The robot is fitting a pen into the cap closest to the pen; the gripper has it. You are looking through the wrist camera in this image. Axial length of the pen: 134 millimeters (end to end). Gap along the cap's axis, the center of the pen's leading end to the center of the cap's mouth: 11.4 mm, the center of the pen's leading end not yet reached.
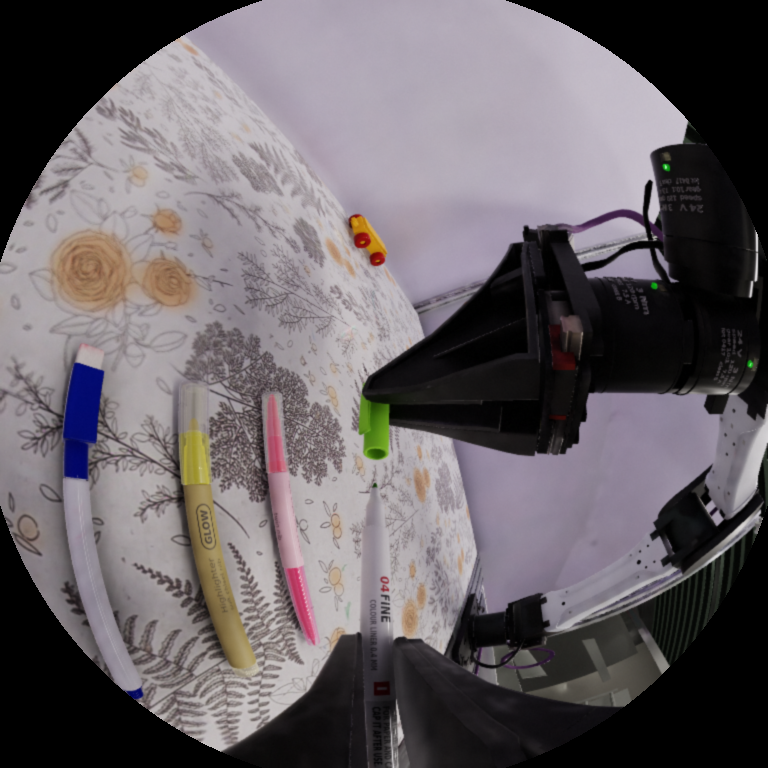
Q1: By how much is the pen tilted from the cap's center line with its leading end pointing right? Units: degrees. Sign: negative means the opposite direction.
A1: -2
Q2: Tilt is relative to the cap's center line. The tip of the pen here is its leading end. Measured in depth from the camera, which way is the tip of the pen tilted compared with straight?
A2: Away from the camera
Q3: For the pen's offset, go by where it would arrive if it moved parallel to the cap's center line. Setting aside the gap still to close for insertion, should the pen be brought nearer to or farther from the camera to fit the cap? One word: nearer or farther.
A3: nearer
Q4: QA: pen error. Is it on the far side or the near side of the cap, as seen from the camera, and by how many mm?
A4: Far side, 6 mm
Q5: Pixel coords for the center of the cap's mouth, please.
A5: (375, 453)
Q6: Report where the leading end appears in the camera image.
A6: (374, 482)
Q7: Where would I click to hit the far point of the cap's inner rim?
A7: (375, 458)
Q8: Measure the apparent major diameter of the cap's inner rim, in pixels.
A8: 19
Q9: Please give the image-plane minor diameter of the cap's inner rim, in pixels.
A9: 10
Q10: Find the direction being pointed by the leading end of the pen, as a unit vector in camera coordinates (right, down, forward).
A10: [-0.02, -0.54, 0.84]
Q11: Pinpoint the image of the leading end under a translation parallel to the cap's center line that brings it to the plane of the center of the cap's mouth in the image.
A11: (375, 460)
